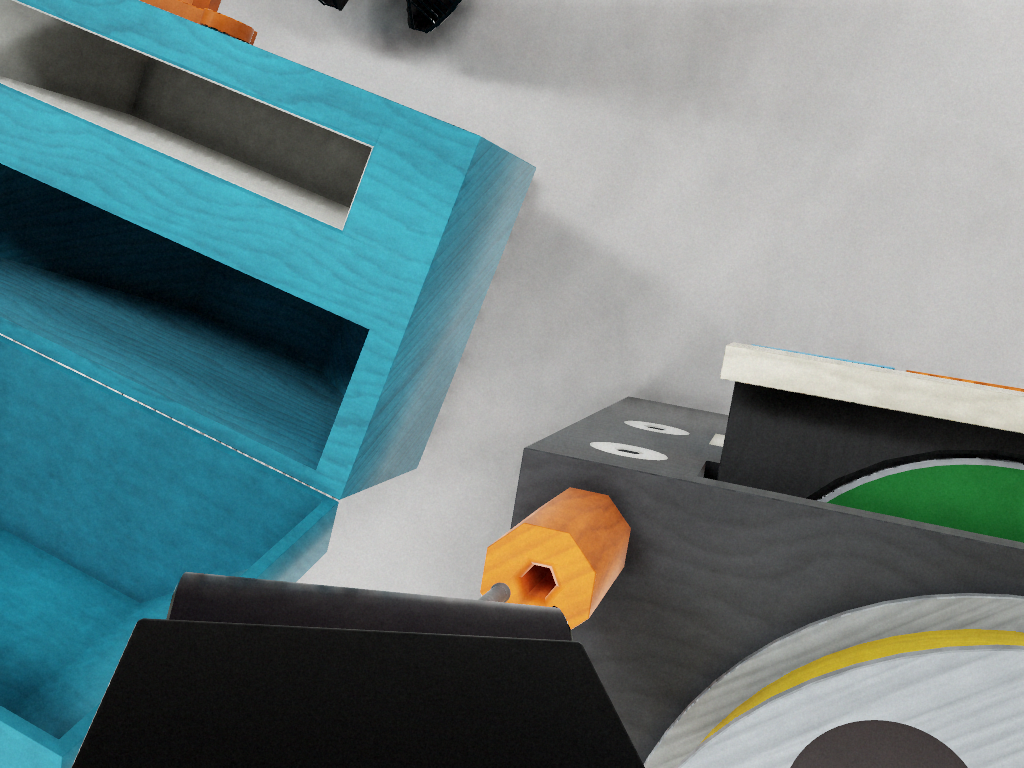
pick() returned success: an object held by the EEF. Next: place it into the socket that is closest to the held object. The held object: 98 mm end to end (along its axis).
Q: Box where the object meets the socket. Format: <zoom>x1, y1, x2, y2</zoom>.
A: <zoom>440, 480, 610, 650</zoom>
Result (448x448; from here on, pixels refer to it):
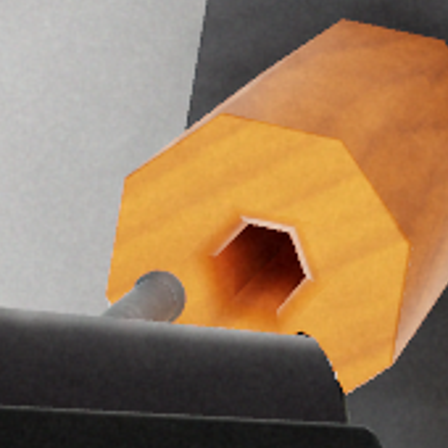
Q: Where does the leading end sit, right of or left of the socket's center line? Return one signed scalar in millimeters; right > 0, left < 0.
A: -0.3
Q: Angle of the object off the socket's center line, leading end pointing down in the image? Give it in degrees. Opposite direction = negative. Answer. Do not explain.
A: -1
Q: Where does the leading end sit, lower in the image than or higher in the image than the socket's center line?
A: higher
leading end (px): x=167, y=291
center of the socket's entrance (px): x=255, y=271
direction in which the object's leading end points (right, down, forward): [0.31, -0.08, 0.95]
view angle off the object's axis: 24°
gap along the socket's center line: 23.4 mm
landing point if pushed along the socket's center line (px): x=251, y=211
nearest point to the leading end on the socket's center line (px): x=171, y=358
